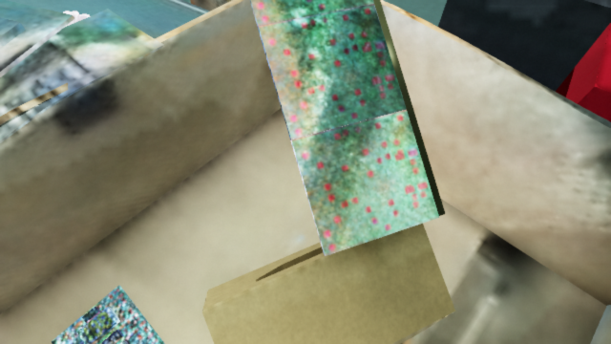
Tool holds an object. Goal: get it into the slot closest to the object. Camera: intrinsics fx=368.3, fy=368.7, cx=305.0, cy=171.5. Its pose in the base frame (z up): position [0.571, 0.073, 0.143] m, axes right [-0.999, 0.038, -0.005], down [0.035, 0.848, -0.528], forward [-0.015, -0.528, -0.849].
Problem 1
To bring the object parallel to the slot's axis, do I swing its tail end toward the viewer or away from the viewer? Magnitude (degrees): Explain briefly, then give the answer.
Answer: Leading end at [386, 233]
50 mm back along its center line: [329, 42]
If it were straight, that would be at [315, 43]
The difference has a component of 3.4 px away from the viewer
At about 1.3 px/mm, that's 3.4 / 1.3 = 2.6 mm
Its tail end leans asin(2.6 / 50) = 3° that way, so its leading end points toward the viewer
=> Toward, 3°
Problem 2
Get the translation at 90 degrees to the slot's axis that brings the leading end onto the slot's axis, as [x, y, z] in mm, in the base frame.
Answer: [17.7, -3.5, -16.7]
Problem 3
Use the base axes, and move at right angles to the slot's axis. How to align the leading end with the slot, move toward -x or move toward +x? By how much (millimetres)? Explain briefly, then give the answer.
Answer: Move to the right ≈ -19.5 mm, along [-0.95, -0.24, 0.22]
Move away from the viewer ≈ 14.9 mm, along [-0.05, -0.55, -0.83]
x: -19.5 × -0.95 + 14.9 × -0.05 = 17.8 mm
=> +x, 17.8 mm
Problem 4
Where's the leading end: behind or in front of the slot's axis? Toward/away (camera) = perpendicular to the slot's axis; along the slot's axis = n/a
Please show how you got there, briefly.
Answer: Leading end at [386, 233], slot at [315, 252]
Gap along the axis ≈ 1.6 mm
Pushed straight in, it lands at [389, 239]
Its miss has a component of 13.6 px toward the viewer
Scale that way ≈ 0.91 px/mm
Offset = 13.6 / 0.91 = 14.9 mm
=> In front
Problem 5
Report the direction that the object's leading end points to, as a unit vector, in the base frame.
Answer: [-0.25, 0.84, -0.48]
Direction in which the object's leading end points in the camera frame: [0.28, 0.96, -0.04]
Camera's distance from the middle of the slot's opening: 11.0 cm
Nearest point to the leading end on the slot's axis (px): [313, 247]
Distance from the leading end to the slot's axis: 24.6 mm
